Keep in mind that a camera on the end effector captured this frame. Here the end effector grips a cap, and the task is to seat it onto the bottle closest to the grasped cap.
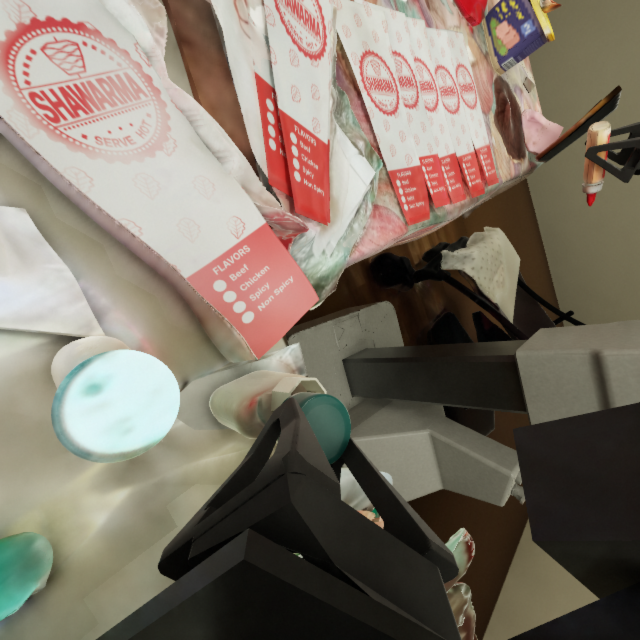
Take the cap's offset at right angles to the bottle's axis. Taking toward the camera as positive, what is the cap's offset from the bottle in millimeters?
4.6 mm
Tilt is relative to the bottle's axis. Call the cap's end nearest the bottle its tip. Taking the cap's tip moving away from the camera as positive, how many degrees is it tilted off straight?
8°
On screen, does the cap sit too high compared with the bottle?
No
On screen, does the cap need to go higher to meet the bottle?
Yes
